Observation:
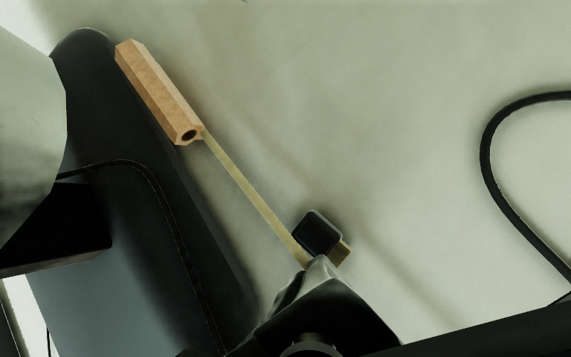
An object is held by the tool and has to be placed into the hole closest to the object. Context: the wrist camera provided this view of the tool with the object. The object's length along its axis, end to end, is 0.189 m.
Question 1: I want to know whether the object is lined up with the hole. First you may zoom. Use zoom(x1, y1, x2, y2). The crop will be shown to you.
zoom(150, 100, 250, 200)
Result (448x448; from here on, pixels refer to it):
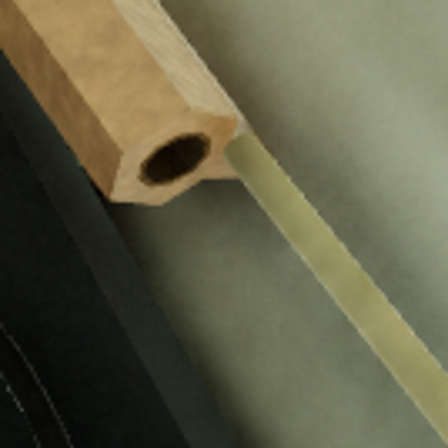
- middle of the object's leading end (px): (239, 147)
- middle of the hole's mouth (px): (175, 159)
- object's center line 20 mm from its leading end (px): (336, 269)
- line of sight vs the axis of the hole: 61 degrees
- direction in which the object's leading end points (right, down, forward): [-0.62, -0.73, 0.31]

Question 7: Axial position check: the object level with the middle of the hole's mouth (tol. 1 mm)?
yes
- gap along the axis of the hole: 1 mm
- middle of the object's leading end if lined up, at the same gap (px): (178, 164)
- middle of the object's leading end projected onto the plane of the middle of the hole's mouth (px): (236, 142)

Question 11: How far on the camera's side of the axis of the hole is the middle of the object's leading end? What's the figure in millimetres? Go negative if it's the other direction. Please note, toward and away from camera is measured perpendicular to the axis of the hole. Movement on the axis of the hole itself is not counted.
-4

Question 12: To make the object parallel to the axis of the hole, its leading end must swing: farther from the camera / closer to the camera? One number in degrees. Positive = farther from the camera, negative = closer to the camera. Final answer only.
-6

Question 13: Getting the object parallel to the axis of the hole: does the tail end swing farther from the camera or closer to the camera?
farther
